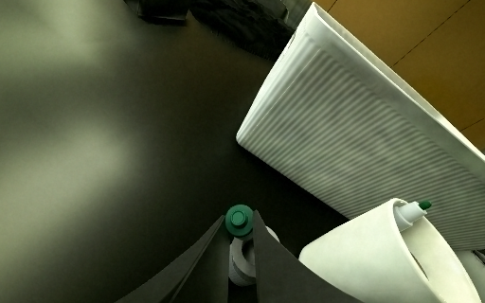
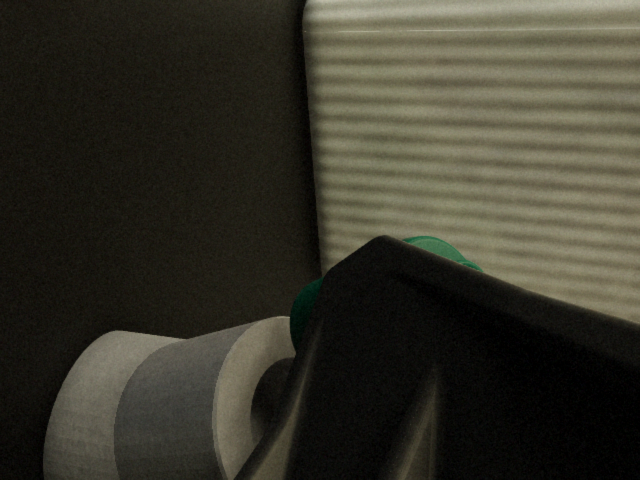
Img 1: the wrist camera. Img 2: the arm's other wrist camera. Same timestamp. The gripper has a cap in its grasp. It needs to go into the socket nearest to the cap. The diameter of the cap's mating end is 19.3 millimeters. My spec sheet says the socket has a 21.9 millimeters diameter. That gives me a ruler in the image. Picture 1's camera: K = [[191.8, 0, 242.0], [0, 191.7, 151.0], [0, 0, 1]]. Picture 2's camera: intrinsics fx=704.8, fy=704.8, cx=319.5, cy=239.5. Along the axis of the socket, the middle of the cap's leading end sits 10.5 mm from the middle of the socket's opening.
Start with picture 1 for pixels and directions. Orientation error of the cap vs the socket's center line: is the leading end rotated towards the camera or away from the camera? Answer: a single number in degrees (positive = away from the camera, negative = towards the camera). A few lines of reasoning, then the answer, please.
Leading end at x=244, y=227
20 mm back along its center line: x=240, y=220
If it were straight, that would be at x=245, y=217
The difference has a component of 4.7 px towards the camera
At about 1.56 px/mm, that's 4.7 / 1.56 = 3.0 mm
Its tail end leans asin(3.0 / 20) = 9° that way, so its leading end points away from the camera
Answer: 9

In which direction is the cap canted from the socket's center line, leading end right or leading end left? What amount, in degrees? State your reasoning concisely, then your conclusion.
Leading end at x=244, y=227
20 mm back along its center line: x=240, y=220
If it were straight, that would be at x=245, y=217
The difference has a component of 4.8 px left
At about 1.58 px/mm, that's 4.8 / 1.58 = 3.0 mm
Its tail end leans asin(3.0 / 20) = 9° that way, so its leading end points right
Answer: 9° right

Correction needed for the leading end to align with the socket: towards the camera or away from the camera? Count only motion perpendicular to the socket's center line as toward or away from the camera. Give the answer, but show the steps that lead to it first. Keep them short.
Picture 1: leading end at x=244, y=227, socket at x=256, y=248
Picture 2: leading end at x=331, y=330, socket at x=298, y=422
Let g be the gap along the axis, d the offset away from picture 1's camera, and s the offset to the right in picture 1
s ≈ -10.8 mm
In picture 1 it looks 9.4 mm out along the axis: 0.25 g + 0.96 d + 0.13 s = 9.4
In picture 2 it looks 7.0 mm out along the axis: 0.73 g + 0.5 d + 0.46 s = 7.0
Solving: g = 10.6 mm, d = 8.5 mm
Answer: Towards

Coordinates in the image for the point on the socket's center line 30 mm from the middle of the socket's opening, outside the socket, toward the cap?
x=260, y=234

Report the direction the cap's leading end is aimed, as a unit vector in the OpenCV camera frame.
[0.16, 0.55, 0.82]

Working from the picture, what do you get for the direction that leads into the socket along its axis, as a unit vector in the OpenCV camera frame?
[-0.02, 0.65, 0.76]

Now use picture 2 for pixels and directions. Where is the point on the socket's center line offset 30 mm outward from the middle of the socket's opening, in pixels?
x=452, y=403

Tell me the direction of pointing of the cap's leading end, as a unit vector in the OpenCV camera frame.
[-0.59, 0.28, 0.76]

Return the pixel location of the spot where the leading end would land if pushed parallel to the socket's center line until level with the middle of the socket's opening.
x=285, y=341

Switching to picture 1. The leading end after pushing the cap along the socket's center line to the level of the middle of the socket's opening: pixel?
x=244, y=232
